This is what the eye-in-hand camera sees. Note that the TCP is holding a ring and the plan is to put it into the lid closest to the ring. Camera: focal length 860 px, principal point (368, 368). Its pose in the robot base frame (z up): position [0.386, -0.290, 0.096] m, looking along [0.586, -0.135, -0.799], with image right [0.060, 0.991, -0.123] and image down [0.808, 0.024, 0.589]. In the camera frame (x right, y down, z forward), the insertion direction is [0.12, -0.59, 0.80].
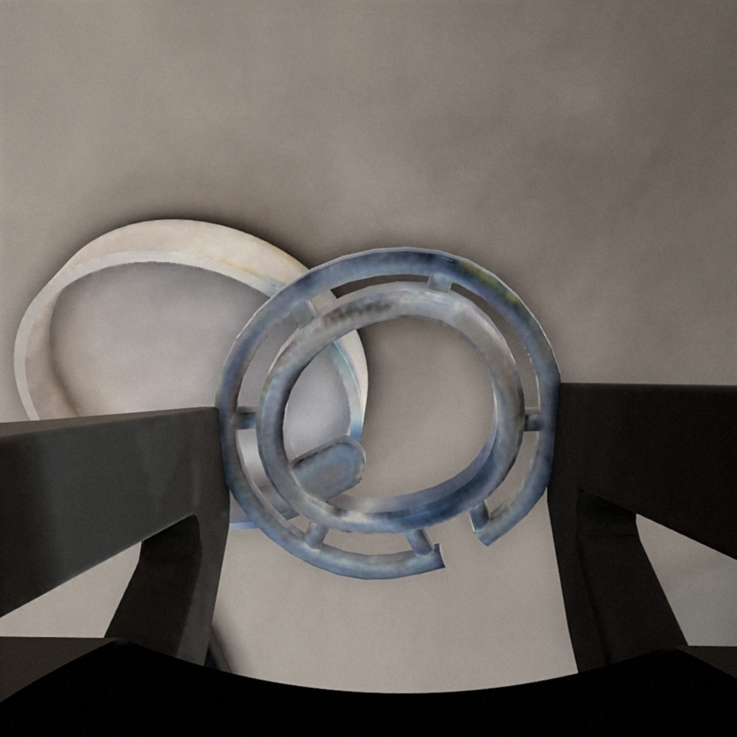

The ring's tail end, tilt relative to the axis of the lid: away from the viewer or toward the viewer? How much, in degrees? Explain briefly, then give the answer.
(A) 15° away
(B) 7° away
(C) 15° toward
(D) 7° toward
Leading end at (393, 421)
10 mm back along its center line: (393, 464)
If it were straight, that would be at (383, 483)
The difference has a component of 18.8 px toward the viewer
At about 7.31 px/mm, that's 18.8 / 7.31 = 2.6 mm
Its tail end leans asin(2.6 / 10) = 15° that way, so its leading end points away from the viewer
=> C

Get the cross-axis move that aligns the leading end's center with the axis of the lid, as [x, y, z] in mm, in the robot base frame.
[9.6, -29.7, 0.0]

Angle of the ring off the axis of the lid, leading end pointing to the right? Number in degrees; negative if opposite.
-1

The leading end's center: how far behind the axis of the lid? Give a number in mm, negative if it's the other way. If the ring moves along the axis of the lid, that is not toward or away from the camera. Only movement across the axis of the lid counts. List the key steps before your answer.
Leading end at (393, 421), lid at (187, 407)
Gap along the axis ≈ 13.1 mm
Pushed straight in, it lands at (404, 353)
Its miss has a component of 117.1 px toward the viewer
Scale that way ≈ 6.01 px/mm
Offset = 117.1 / 6.01 = 19.5 mm
=> -19.5

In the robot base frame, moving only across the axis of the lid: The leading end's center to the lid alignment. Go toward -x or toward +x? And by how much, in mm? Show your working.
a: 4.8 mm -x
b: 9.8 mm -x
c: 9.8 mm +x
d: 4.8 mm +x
Move to the right ≈ -24.4 mm, along [0.35, 0.94, 0.00]
Move away from the viewer ≈ 19.5 mm, along [0.94, -0.35, 0.00]
x: -24.4 × 0.35 + 19.5 × 0.94 = 9.8 mm
=> c

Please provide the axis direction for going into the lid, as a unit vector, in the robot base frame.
[0.00, 0.00, -1.00]

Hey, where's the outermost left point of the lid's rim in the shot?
(24, 355)

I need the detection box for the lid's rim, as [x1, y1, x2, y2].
[26, 261, 351, 522]

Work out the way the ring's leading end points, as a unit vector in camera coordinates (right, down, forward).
[0.03, -0.38, 0.92]
